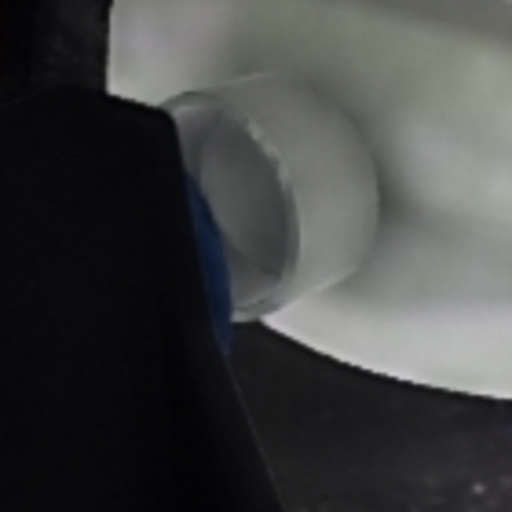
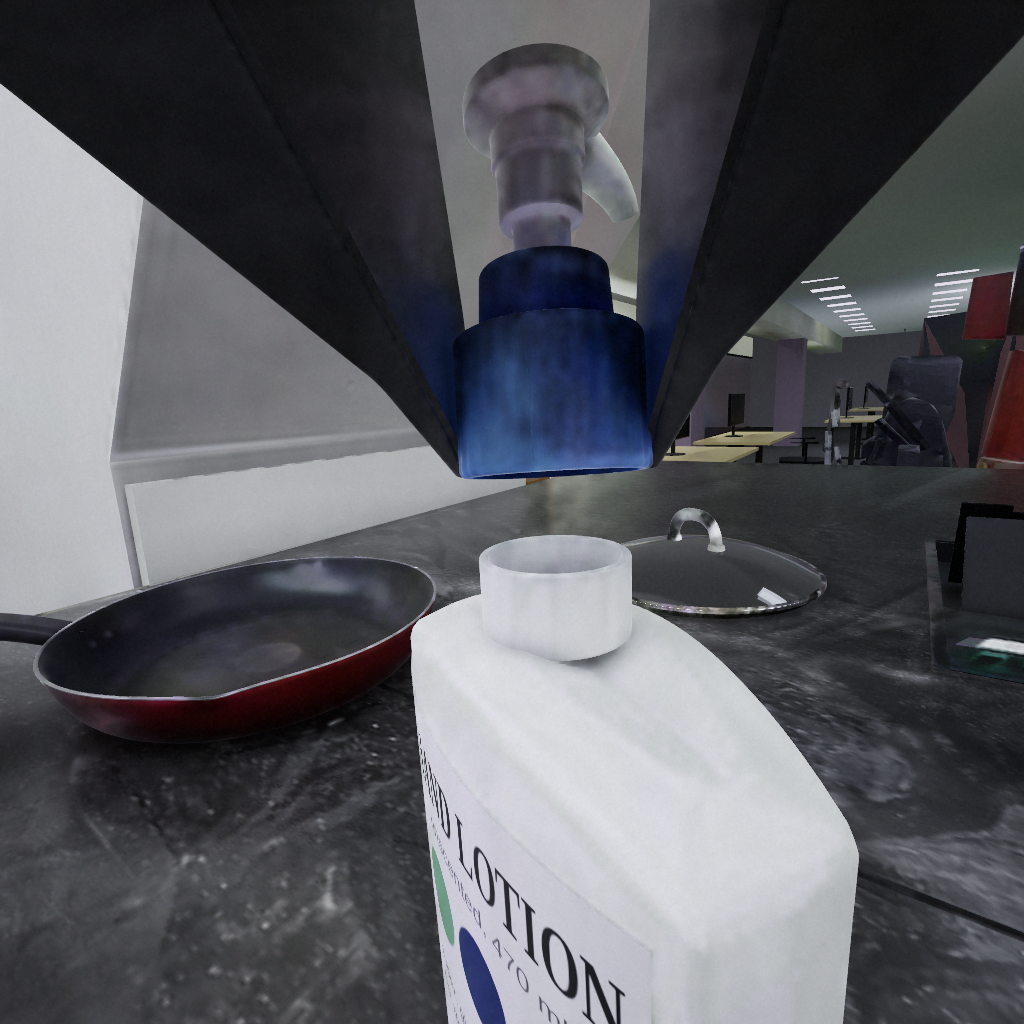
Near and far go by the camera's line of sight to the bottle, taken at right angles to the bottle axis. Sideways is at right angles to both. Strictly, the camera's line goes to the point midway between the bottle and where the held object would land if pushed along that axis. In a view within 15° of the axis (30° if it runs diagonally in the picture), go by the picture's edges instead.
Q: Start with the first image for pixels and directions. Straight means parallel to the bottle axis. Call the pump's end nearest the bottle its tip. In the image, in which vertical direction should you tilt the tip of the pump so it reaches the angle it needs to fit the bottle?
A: Up
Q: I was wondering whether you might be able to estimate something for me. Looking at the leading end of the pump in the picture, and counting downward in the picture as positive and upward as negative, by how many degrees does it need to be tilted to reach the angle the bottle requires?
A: -8°
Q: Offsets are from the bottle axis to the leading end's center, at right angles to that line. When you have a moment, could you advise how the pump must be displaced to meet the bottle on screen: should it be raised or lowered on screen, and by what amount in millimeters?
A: Raised, 4.5 mm
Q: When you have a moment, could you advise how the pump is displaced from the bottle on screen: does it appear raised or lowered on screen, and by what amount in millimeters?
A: Lowered, 4.5 mm
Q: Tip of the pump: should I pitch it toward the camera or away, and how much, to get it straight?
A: Away, 5°
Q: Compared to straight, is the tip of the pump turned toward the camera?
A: Yes
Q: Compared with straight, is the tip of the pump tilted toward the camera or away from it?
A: The tip is tilted 5° toward the camera.
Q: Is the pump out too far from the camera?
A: No
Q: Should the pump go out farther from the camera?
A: Yes
